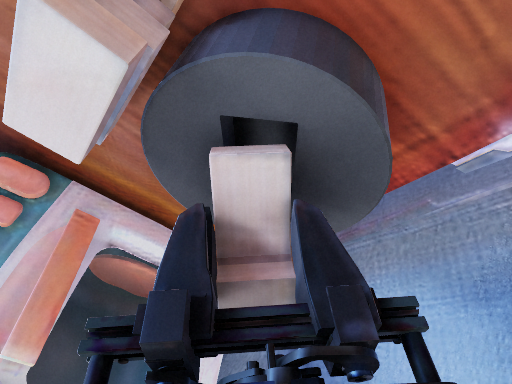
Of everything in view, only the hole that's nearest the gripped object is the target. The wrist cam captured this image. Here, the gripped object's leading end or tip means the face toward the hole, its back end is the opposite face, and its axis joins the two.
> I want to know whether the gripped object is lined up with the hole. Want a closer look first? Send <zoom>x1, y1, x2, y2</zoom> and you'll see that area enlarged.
<zoom>160, 20, 420, 280</zoom>
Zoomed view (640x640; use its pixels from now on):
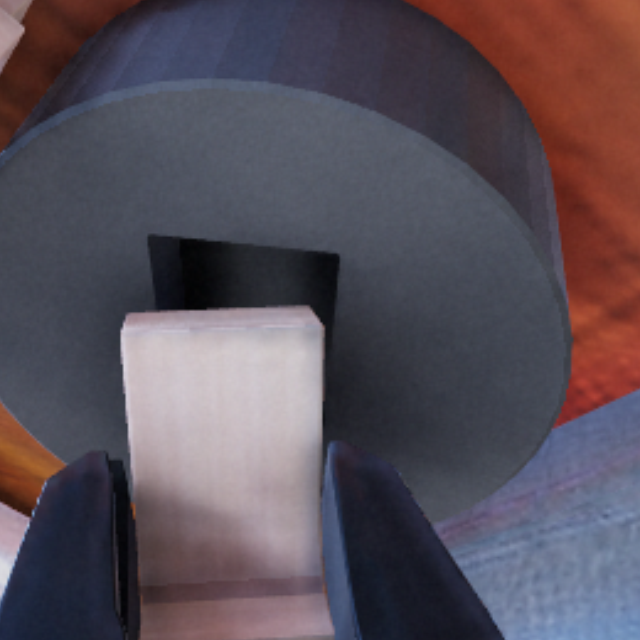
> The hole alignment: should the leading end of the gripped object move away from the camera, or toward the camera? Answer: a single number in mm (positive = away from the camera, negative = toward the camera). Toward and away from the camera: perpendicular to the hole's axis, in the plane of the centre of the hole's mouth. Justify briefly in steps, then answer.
Leading end at (224,477), hole at (244,379)
Gap along the axis ≈ 18.8 mm
Pushed straight in, it lands at (245,399)
Its miss has a component of 18.5 px away from the camera
Scale that way ≈ 3.57 px/mm
Offset = 18.5 / 3.57 = 5.2 mm
Final answer: -5.2
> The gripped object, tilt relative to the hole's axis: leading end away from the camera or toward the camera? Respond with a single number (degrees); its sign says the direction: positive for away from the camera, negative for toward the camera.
31
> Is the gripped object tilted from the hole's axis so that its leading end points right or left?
left
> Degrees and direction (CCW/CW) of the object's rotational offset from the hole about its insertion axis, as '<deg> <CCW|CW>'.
2 CCW
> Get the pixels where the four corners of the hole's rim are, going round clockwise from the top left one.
(146,234), (340,253), (317,488), (177,468)
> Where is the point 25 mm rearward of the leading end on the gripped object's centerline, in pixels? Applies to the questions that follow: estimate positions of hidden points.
(233,550)
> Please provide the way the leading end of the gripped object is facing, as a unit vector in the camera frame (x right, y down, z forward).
[-0.07, -0.36, 0.93]
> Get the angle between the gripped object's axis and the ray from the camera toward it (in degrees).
25 deg
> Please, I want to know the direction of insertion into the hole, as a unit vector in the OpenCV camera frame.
[0.19, -0.75, 0.64]
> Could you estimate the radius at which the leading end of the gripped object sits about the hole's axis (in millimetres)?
5.3 mm
